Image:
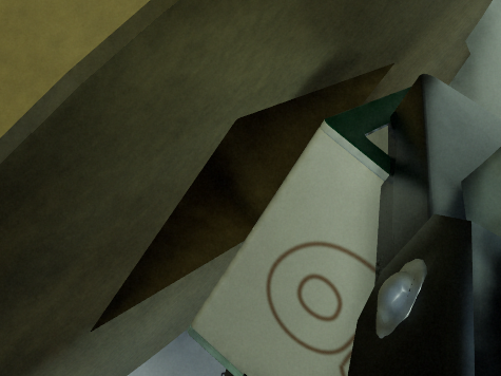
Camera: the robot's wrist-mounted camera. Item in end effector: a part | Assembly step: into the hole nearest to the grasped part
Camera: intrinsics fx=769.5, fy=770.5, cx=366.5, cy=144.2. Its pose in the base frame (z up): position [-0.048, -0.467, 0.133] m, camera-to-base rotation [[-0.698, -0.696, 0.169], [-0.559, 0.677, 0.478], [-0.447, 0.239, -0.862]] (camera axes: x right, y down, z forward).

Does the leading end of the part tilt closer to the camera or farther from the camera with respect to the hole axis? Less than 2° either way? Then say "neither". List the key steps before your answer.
If it were straight, the part would be seen about 80° from end-on
It's seen about 79° from end-on
Its rear end leans 80 - 79 = 1° closer to the camera, so its leading end points farther from the camera
=> neither

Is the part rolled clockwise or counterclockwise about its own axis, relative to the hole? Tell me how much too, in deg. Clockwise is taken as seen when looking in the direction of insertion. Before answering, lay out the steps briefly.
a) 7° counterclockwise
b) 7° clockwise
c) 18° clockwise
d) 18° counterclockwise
Across its leading end, its midline runs from [250, 283] to [375, 98]
Matched to the hole, that would run from [257, 278] to [370, 101]
So it's rolled about 7° clockwise
=> b

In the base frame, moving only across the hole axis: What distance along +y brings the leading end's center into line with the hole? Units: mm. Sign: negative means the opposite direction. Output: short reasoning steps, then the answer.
Move right ≈ -4.1 mm, along [0.00, -0.81, -0.59]
Move farther from the camera ≈ -2.9 mm, along [0.00, 0.59, -0.81]
y: -4.1 × -0.81 + -2.9 × 0.59 = 1.6 mm
=> 1.6

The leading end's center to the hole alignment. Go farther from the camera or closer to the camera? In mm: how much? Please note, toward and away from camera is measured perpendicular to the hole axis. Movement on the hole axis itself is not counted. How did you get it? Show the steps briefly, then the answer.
Leading end at [309, 196], hole at [253, 188]
Gap along the axis ≈ 4.9 mm
Pushed straight in, it lands at [282, 168]
Its miss has a component of 5.5 px farther from the camera
Scale that way ≈ 1.89 px/mm
Offset = 5.5 / 1.89 = 2.9 mm
=> 2.9 mm closer

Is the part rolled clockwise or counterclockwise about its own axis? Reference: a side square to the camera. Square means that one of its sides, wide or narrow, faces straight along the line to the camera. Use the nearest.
counterclockwise

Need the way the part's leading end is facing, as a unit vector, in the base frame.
[0.99, 0.10, 0.04]

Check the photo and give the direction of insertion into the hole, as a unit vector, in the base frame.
[1.00, 0.00, 0.00]

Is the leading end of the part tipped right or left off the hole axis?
left

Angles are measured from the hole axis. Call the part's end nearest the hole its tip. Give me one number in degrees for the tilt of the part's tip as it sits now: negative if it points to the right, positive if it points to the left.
+6°

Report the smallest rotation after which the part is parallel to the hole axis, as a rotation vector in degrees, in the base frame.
[0, 3, -6]
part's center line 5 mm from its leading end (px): [340, 222]
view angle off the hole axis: 77°
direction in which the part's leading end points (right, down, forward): [-0.77, -0.62, 0.18]
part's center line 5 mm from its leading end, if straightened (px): [338, 225]
